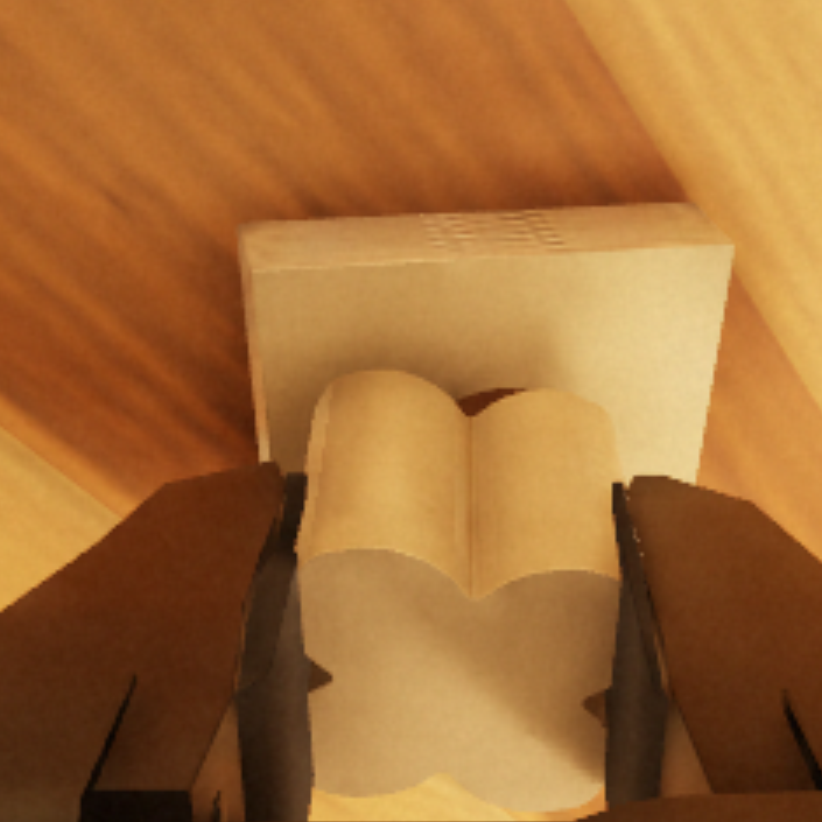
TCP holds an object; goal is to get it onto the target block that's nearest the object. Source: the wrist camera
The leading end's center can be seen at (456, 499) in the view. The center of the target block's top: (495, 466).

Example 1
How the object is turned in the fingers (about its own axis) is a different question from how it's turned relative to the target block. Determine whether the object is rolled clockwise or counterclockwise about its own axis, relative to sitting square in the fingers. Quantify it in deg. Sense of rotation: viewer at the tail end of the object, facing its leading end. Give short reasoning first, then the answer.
Across its leading end, its midline runs from (308, 483) to (600, 515)
Square in the fingers, that would run from (308, 498) to (603, 500)
So it's rolled about 7° clockwise
=> 7° clockwise

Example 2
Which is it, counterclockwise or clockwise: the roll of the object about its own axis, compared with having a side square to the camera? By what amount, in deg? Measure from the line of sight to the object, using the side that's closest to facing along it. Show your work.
Across its leading end, its midline runs from (308, 483) to (600, 515)
Square to the camera, that would run from (308, 500) to (603, 498)
So it's rolled about 8° clockwise
=> 8° clockwise

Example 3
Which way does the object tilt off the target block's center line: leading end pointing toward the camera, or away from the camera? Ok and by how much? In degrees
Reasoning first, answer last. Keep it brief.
Leading end at (456, 499)
20 mm back along its center line: (457, 638)
If it were straight, that would be at (520, 644)
The difference has a component of 25.6 px toward the camera
At about 8.93 px/mm, that's 25.6 / 8.93 = 2.9 mm
Its tail end leans asin(2.9 / 20) = 8° that way, so its leading end points away from the camera
=> 8° away

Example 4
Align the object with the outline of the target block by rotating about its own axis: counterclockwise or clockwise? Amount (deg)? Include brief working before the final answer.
Across its leading end, its midline runs from (308, 483) to (600, 515)
Matched to the target block, that would run from (308, 498) to (602, 501)
So it's rolled about 7° clockwise
=> 7° counterclockwise

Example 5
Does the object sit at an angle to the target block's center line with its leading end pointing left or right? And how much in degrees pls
12° right

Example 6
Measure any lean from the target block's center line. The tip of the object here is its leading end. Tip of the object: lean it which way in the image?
Left

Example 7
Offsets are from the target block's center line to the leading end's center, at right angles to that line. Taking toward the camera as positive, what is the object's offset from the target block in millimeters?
2.7 mm

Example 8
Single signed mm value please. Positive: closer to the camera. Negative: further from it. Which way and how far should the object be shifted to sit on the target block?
-2.7

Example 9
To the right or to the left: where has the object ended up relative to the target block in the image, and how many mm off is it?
To the left, 4.7 mm

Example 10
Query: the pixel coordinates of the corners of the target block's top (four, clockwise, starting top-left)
(250, 273), (741, 227), (676, 608), (284, 672)

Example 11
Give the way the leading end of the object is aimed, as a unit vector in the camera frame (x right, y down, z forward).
[-0.03, -0.61, 0.79]

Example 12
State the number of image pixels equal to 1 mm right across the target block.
10.6

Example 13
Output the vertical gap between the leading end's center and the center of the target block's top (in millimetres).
5.3

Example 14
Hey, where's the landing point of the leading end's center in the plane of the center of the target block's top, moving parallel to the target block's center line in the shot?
(441, 466)

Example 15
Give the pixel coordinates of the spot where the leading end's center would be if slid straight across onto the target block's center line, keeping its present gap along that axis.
(512, 498)
